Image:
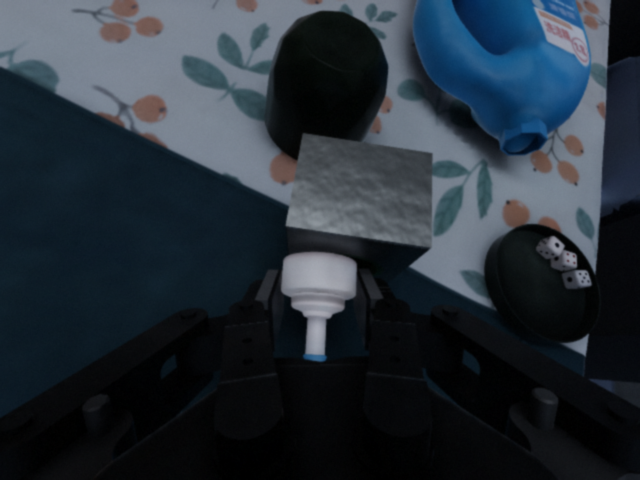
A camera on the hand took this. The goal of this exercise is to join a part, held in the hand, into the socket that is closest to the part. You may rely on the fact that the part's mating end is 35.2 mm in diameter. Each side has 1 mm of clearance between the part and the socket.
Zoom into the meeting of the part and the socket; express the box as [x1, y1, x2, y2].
[180, 160, 420, 400]
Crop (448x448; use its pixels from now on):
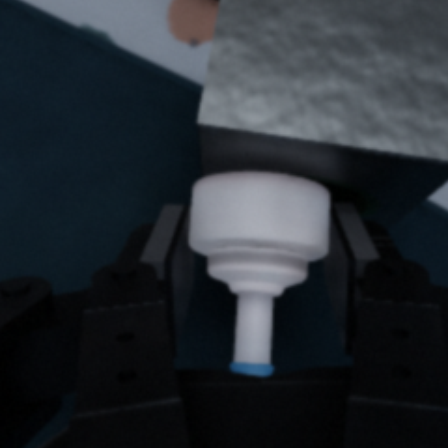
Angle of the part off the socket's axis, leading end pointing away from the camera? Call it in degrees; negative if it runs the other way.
-1
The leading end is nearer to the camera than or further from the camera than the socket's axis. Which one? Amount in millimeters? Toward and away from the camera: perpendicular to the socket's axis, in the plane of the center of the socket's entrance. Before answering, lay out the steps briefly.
Leading end at (261, 191), socket at (300, 199)
Gap along the axis ≈ 2.0 mm
Pushed straight in, it lands at (262, 184)
Its miss has a component of 10.1 px nearer to the camera
Scale that way ≈ 1.09 px/mm
Offset = 10.1 / 1.09 = 9.3 mm
Answer: 9.3 mm nearer
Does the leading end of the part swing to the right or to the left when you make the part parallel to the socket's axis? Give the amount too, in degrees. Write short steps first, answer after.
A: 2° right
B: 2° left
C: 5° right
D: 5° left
Leading end at (261, 191)
30 mm back along its center line: (255, 312)
If it were straight, that would be at (244, 311)
The difference has a component of 10.4 px to the right
At about 4.17 px/mm, that's 10.4 / 4.17 = 2.5 mm
Its tail end leans asin(2.5 / 30) = 5° that way, so its leading end points to the left
Answer: C
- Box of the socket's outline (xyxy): [232, 176, 369, 218]
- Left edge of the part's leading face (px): (192, 188)
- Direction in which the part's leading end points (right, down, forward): [0.05, -0.94, 0.34]
